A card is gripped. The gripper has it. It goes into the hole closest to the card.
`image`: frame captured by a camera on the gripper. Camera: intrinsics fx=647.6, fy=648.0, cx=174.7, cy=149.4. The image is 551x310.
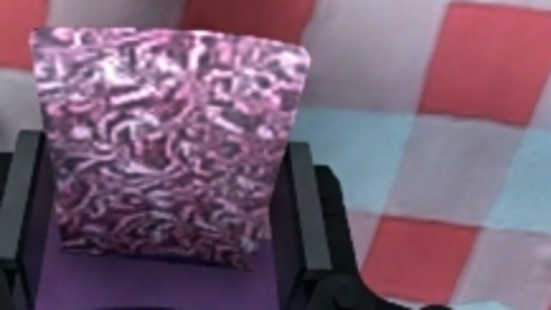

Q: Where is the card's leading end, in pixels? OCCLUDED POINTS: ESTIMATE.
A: (157, 258)
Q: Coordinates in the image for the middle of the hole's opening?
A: (156, 252)
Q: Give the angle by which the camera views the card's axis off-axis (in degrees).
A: 31°
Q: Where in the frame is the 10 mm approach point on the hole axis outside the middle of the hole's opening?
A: (157, 234)
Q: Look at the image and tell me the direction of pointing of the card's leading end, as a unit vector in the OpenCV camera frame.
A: [-0.05, 0.64, 0.77]
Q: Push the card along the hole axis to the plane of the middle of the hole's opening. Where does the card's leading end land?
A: (157, 260)
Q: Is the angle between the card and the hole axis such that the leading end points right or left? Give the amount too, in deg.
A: Right, 1°
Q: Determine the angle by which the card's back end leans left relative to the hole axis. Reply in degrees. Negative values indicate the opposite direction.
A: +1
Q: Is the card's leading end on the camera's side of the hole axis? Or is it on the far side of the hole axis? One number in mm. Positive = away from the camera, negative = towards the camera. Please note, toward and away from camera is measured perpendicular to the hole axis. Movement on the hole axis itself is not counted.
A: -3
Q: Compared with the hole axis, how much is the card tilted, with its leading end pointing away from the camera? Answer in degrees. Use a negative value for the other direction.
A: 0
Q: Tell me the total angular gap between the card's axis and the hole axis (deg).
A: 1°
